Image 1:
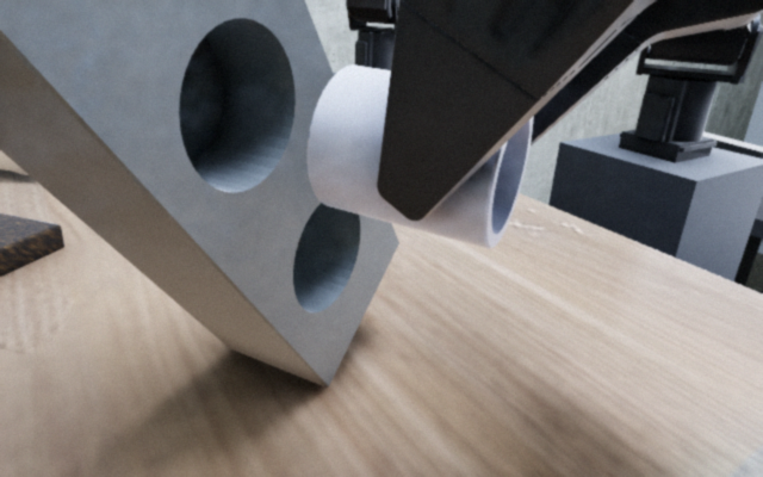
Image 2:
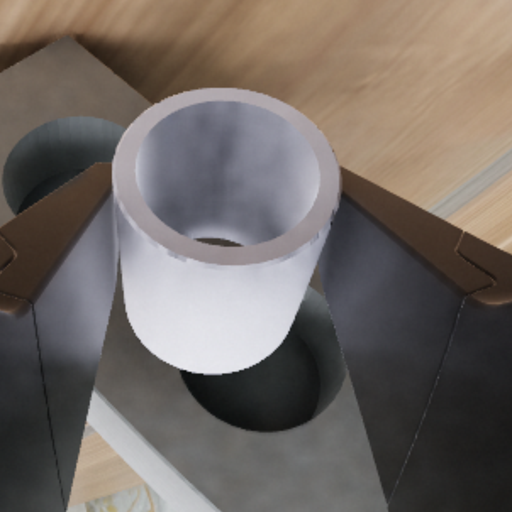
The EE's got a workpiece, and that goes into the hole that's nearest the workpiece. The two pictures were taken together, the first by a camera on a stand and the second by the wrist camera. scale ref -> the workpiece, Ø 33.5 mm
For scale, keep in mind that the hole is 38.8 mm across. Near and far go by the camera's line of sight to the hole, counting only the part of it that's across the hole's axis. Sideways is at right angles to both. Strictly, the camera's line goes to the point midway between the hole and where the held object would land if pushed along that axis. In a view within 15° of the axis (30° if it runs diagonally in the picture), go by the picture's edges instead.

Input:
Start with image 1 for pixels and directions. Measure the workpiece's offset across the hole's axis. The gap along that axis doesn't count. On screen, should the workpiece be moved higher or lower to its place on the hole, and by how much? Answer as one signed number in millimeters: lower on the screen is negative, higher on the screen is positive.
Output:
+2 mm
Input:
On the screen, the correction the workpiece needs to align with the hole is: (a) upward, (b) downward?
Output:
(a) upward
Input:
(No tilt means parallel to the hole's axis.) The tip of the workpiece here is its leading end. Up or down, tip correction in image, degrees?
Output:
Down 1.5°
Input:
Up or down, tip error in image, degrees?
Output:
Up 1.5°
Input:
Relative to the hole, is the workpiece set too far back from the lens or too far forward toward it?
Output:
Too far back from the lens, 14 mm.
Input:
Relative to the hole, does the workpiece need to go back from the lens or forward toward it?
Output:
Forward toward the lens, 14 mm.
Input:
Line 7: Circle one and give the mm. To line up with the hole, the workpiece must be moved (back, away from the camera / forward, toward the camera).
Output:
Forward, toward the camera, 14 mm
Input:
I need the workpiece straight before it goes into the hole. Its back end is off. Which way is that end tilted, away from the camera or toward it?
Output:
Away from the camera.
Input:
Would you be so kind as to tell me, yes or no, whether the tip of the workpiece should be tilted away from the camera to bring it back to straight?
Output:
Yes
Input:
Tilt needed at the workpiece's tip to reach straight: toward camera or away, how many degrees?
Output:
Away, 3.1°
